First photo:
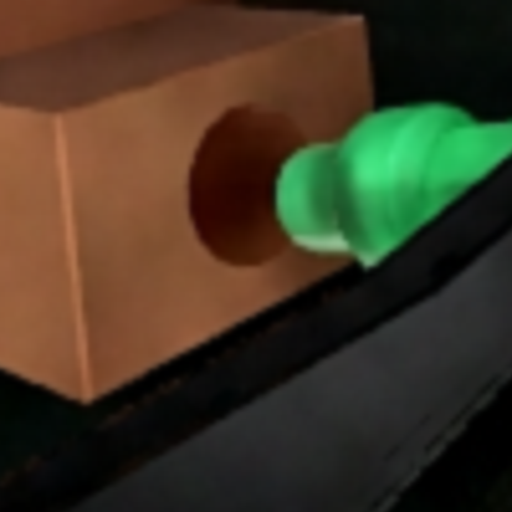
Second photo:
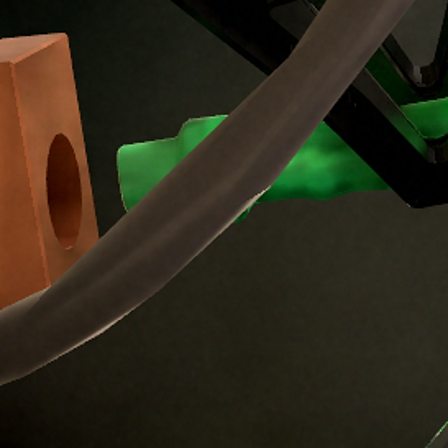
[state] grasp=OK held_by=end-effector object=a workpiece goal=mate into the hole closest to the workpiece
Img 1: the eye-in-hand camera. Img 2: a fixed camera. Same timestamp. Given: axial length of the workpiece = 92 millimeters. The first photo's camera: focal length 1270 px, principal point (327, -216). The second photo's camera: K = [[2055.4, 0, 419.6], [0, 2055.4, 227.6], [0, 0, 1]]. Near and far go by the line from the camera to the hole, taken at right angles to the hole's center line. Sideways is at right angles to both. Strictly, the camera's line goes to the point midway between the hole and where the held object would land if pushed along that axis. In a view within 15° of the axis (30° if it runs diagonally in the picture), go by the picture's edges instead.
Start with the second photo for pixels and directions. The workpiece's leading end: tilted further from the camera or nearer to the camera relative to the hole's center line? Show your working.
If it were straight, the workpiece would be seen about 73° from end-on
It's seen about 83° from end-on
Its tail end leans 83 - 73 = 10° further from the camera, so its leading end points nearer to the camera
Answer: Nearer
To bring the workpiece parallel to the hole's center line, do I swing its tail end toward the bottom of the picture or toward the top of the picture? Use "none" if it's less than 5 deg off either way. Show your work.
Leading end at (122, 181)
30 mm back along its center line: (292, 159)
If it were straight, that would be at (289, 166)
The difference has a component of 7.1 px toward the top of the picture
At about 5.73 px/mm, that's 7.1 / 5.73 = 1.2 mm
Its tail end leans asin(1.2 / 30) = 2° that way, so its leading end points toward the bottom of the picture
Answer: none
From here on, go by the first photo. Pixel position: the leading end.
(313, 198)
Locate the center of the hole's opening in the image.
(253, 183)
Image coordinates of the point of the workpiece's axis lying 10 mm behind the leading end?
(377, 195)
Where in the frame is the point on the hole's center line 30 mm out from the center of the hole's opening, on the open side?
(455, 223)
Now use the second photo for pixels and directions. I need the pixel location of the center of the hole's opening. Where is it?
(64, 191)
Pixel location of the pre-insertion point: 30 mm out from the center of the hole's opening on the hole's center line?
(229, 177)
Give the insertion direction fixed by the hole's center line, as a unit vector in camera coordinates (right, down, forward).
[-0.98, 0.08, 0.16]
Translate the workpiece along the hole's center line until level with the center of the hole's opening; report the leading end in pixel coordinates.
(63, 186)
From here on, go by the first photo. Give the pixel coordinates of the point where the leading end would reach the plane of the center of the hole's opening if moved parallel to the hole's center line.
(247, 185)
